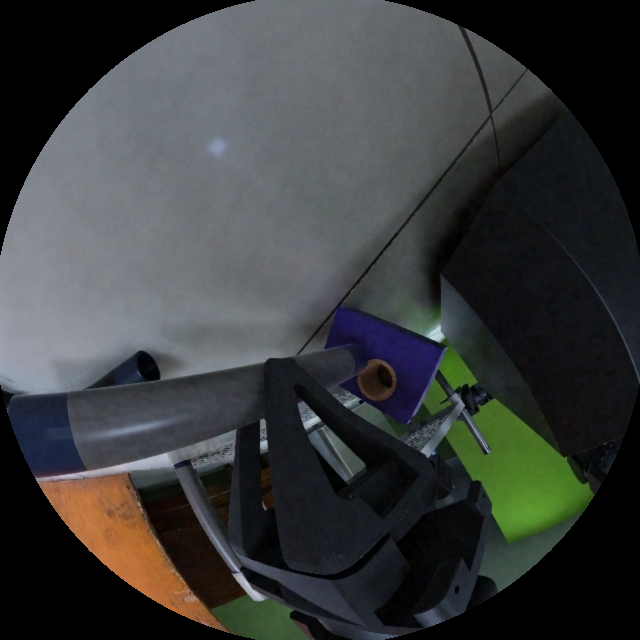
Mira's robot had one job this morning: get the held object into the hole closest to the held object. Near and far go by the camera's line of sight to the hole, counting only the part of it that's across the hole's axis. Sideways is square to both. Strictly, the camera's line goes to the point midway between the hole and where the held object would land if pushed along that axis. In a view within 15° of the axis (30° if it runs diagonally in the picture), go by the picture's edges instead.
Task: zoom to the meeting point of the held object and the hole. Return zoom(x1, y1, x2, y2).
zoom(290, 280, 430, 420)
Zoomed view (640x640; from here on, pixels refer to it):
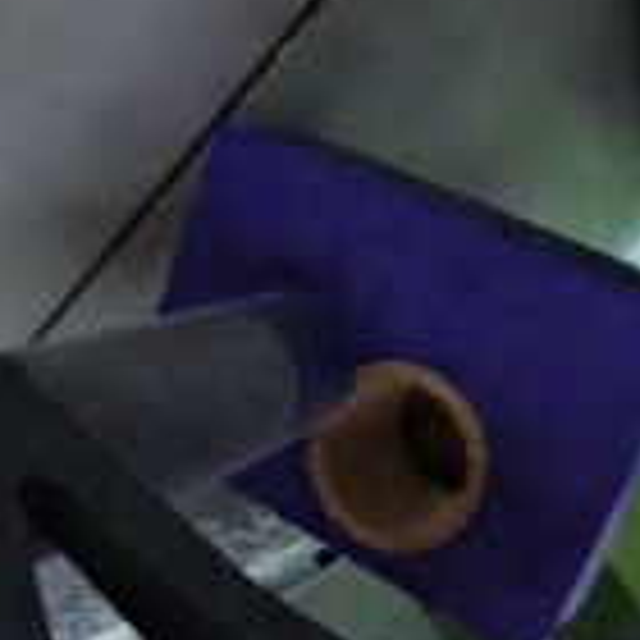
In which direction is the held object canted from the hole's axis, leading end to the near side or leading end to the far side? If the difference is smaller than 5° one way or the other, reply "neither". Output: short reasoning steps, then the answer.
Leading end at [292, 361]
30 mm back along its center line: [196, 395]
If it were straight, that would be at [188, 382]
The difference has a component of 3.8 px to the near side
At about 5.76 px/mm, that's 3.8 / 5.76 = 0.7 mm
Its tail end leans asin(0.7 / 30) = 1° that way, so its leading end points to the far side
So: neither
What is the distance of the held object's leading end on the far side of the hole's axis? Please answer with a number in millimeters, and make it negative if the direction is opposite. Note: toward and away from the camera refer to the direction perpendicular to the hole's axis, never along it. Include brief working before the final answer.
Leading end at [292, 361], hole at [393, 458]
Gap along the axis ≈ 20.9 mm
Pushed straight in, it lands at [348, 349]
Its miss has a component of 9.1 px to the far side
Scale that way ≈ 4.92 px/mm
Offset = 9.1 / 4.92 = 1.8 mm
So: 1.8
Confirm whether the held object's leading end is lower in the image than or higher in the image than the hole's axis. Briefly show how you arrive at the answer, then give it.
Leading end at [292, 361], hole at [393, 458]
Gap along the axis ≈ 20.9 mm
Pushed straight in, it lands at [348, 349]
Its miss has a component of 118.2 px toward the top of the picture
Scale that way ≈ 5.45 px/mm
Offset = 118.2 / 5.45 = 21.7 mm
So: higher
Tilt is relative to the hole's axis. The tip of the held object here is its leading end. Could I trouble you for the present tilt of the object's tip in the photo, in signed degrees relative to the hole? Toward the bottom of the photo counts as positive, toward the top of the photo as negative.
-4°
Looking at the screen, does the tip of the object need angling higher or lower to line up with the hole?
Lower
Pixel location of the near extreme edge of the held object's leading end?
[354, 338]
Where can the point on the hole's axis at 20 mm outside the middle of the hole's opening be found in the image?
[344, 481]
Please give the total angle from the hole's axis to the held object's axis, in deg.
4°
